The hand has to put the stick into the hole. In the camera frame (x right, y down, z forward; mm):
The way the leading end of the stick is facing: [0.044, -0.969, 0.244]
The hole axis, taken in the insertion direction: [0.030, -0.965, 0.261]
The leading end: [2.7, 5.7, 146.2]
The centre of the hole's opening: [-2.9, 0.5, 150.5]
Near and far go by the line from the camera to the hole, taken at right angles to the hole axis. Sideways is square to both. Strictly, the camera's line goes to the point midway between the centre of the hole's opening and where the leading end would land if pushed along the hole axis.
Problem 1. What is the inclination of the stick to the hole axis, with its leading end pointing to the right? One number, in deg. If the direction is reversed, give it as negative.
+1

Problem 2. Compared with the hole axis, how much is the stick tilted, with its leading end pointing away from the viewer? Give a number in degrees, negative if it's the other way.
-1

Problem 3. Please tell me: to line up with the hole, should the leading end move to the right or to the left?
left

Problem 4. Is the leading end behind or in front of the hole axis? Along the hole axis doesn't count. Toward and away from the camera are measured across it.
in front
